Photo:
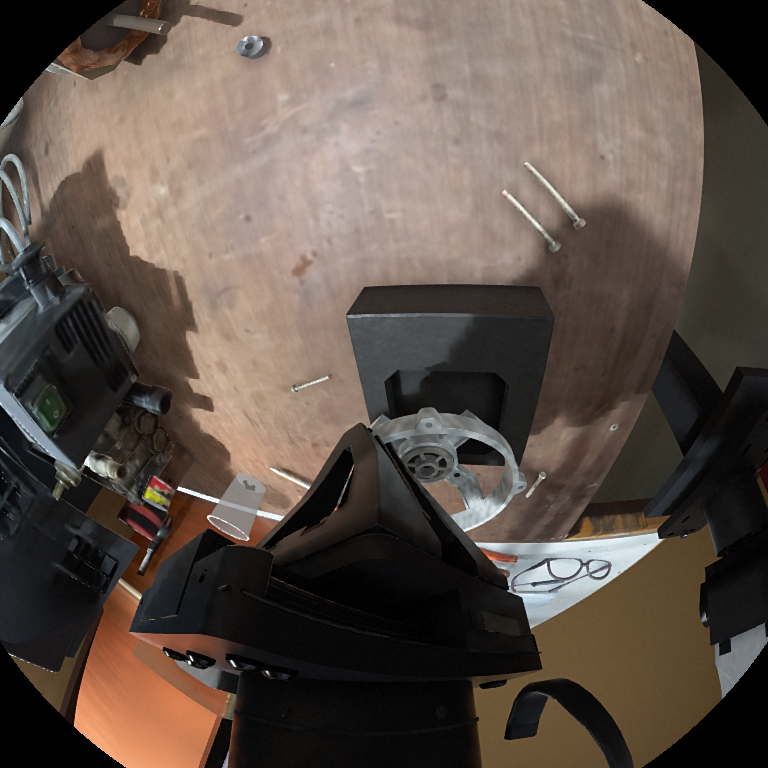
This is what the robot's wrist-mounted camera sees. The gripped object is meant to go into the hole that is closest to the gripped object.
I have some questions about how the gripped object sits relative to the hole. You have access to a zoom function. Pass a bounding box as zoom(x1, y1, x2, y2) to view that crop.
zoom(310, 290, 550, 530)
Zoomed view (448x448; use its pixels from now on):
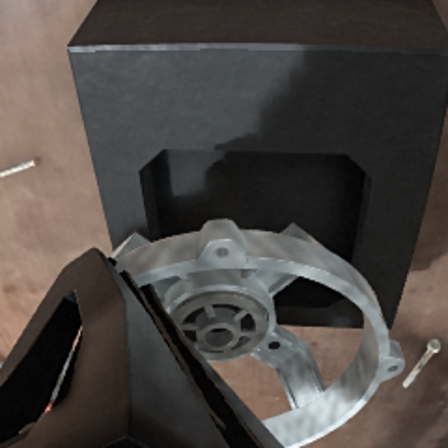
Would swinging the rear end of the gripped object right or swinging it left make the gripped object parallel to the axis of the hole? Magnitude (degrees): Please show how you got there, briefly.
Leading end at (216, 304)
20 mm back along its center line: (220, 357)
If it were straight, that would be at (206, 361)
The difference has a component of 12.8 px right
At about 3.71 px/mm, that's 12.8 / 3.71 = 3.5 mm
Its rear end leans asin(3.5 / 20) = 10° that way, so its leading end points left
Answer: 10° left
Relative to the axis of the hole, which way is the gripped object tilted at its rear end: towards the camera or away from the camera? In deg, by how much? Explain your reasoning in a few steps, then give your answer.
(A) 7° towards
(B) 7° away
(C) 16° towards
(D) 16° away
If it were straight, the gripped object would be seen about 53° from end-on
It's seen about 46° from end-on
Its rear end leans 53 - 46 = 7° towards the camera, so its leading end points away from the camera
Answer: A
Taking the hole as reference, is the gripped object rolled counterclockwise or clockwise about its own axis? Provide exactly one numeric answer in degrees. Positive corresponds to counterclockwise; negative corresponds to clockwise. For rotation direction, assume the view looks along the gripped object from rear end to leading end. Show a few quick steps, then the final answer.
Across its leading end, its midline runs from (116, 309) to (315, 297)
Matched to the hole, that would run from (116, 310) to (315, 295)
So it's rolled about 1° clockwise
Answer: -1
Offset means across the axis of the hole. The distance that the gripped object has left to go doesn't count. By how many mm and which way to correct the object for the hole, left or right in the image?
9.0 mm right
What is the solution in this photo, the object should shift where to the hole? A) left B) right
B
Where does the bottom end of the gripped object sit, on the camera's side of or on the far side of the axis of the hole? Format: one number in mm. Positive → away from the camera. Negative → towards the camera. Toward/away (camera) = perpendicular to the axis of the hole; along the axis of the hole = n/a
4.2
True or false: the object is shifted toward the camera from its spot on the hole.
False
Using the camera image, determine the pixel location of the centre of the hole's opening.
(254, 237)
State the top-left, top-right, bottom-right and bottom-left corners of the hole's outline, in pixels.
(134, 148), (376, 155), (349, 309), (159, 298)
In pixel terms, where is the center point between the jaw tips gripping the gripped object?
(102, 280)
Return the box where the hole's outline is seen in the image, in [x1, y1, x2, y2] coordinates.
[134, 148, 376, 309]
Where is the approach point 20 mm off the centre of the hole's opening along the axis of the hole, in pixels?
(249, 286)
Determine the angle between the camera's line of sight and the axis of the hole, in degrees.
46
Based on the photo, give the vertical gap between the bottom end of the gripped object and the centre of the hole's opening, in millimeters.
24.6
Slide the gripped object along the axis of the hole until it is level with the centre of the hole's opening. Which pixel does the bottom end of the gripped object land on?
(225, 243)
